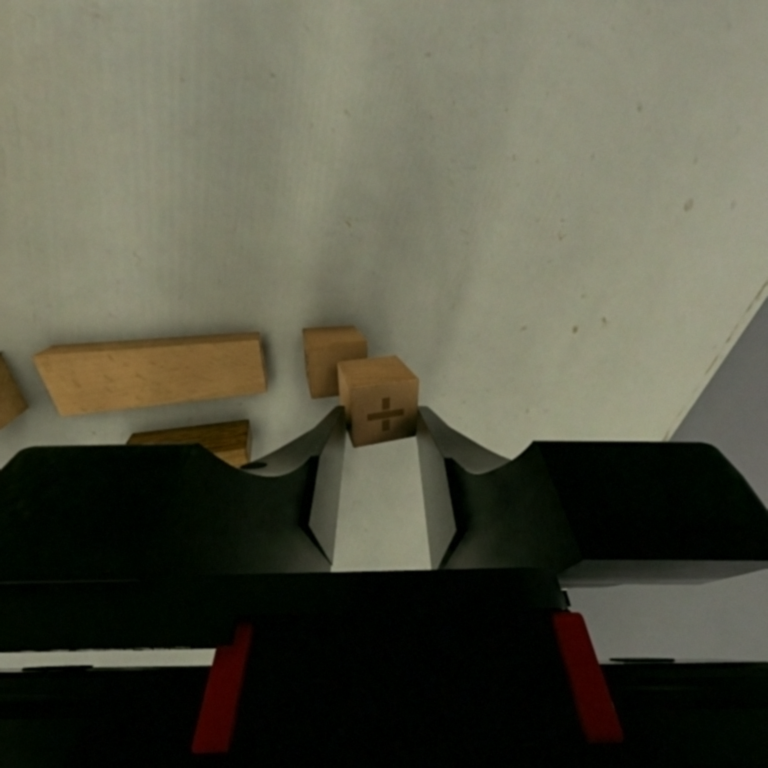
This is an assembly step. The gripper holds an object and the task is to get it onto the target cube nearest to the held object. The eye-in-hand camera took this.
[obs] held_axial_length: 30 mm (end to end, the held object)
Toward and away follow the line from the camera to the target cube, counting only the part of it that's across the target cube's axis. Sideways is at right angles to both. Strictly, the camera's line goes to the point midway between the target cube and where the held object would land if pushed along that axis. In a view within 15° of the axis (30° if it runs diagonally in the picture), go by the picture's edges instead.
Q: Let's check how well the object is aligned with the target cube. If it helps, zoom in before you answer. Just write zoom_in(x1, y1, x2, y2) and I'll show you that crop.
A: zoom_in(250, 270, 450, 470)
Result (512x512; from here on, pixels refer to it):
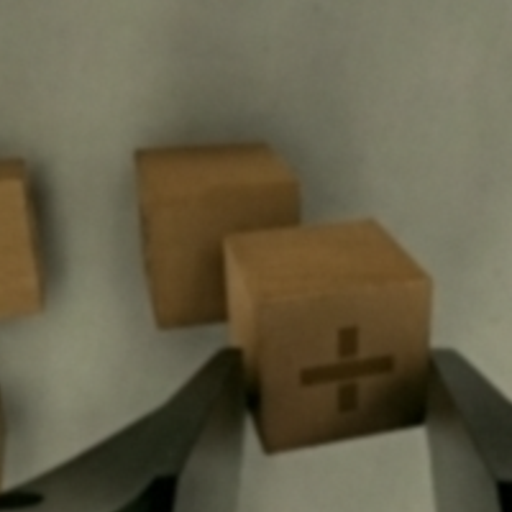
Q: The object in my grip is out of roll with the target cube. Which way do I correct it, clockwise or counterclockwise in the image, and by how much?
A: Clockwise, by 2°.
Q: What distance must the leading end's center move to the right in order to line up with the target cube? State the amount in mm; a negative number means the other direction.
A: -9.3
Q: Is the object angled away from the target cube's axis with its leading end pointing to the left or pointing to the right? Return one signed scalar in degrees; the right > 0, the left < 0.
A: 0
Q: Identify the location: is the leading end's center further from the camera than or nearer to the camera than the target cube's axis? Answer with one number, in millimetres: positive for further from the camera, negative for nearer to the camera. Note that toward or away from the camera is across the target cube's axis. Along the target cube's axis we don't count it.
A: +10.5
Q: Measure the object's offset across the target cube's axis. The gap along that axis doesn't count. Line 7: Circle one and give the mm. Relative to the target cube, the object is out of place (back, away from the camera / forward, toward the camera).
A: Back, away from the camera, 10.5 mm
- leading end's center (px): (302, 294)
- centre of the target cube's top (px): (228, 257)
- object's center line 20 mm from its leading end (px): (331, 341)
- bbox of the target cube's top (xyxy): [145, 179, 302, 333]
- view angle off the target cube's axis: 25 deg
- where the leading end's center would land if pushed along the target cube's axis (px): (291, 276)
